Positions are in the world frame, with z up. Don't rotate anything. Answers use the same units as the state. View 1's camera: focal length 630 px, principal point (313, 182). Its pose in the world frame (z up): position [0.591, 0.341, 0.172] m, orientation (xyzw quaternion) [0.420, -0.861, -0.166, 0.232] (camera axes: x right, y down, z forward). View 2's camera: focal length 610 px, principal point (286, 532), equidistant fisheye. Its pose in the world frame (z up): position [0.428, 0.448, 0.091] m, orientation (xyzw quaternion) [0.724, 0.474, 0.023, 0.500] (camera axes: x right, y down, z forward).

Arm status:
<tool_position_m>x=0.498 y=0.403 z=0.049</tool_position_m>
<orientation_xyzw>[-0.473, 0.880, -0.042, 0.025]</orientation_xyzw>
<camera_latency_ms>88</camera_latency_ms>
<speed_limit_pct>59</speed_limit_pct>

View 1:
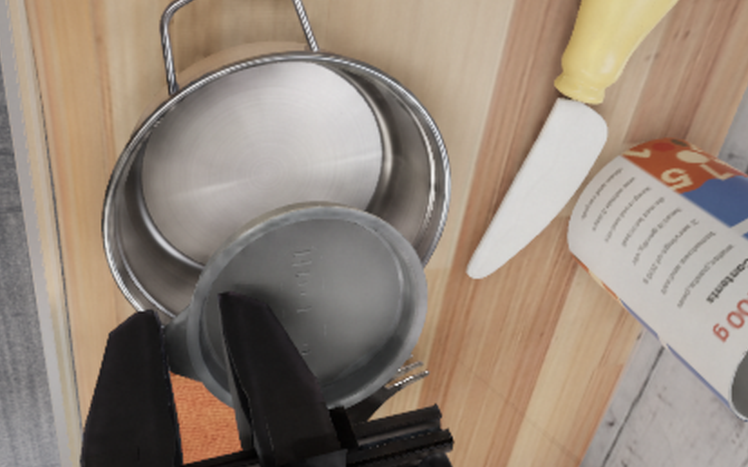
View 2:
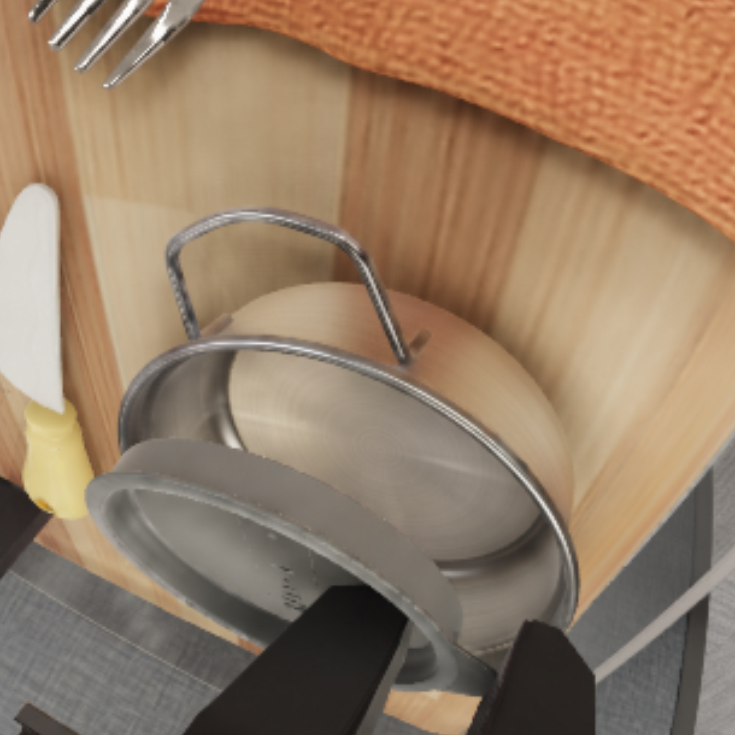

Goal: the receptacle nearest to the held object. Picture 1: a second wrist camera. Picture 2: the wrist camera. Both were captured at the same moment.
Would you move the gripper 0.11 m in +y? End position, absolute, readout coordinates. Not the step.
x=0.498 y=0.513 z=0.049
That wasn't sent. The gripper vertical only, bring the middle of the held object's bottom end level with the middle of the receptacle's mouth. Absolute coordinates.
x=0.498 y=0.403 z=0.035
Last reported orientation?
[-0.473, 0.880, -0.042, 0.025]
